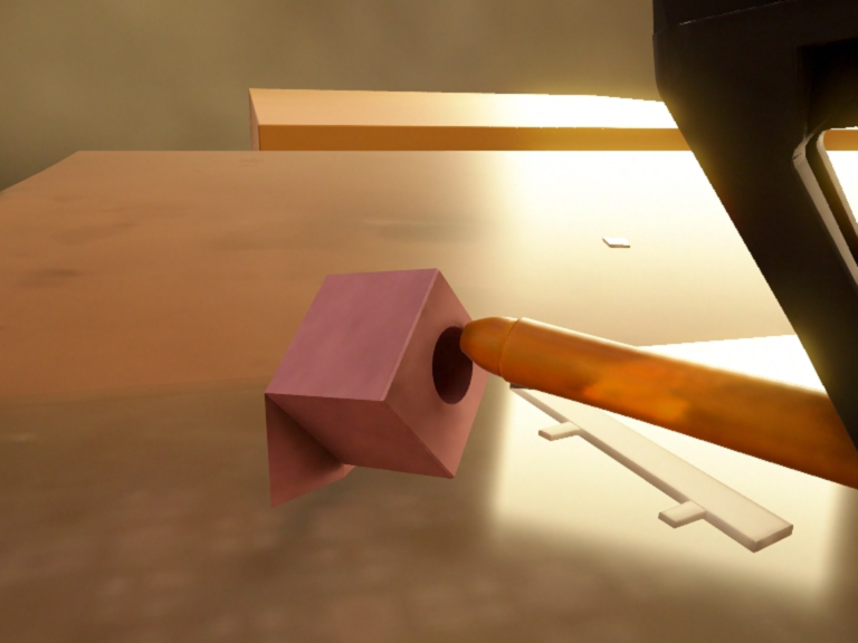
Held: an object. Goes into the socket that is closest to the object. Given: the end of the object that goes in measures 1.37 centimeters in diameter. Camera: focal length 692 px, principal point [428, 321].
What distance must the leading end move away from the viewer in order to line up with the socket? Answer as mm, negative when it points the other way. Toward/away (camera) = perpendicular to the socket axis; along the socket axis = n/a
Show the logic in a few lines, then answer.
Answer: Leading end at [466, 336], socket at [453, 365]
Gap along the axis ≈ 1.5 mm
Pushed straight in, it lands at [460, 336]
Its miss has a component of 6.7 px away from the viewer
Scale that way ≈ 2.42 px/mm
Offset = 6.7 / 2.42 = 2.8 mm
Answer: -2.8
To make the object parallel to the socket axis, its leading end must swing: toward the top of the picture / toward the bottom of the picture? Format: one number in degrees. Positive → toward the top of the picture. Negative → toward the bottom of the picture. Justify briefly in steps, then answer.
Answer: Leading end at [466, 336]
50 mm back along its center line: [710, 403]
If it were straight, that would be at [715, 337]
The difference has a component of 66.4 px toward the bottom of the picture
At about 5.66 px/mm, that's 66.4 / 5.66 = 11.7 mm
Its back end leans asin(11.7 / 50) = 14° that way, so its leading end points toward the top of the picture
Answer: -14
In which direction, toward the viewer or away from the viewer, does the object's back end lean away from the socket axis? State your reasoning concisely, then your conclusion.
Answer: If it were straight, the object would be seen about 60° from end-on
It's seen about 65° from end-on
Its back end leans 65 - 60 = 5° away from the viewer, so its leading end points toward the viewer
Answer: Away
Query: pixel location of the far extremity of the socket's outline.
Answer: [472, 365]
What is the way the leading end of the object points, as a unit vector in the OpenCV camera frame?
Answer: [-0.85, -0.23, 0.47]
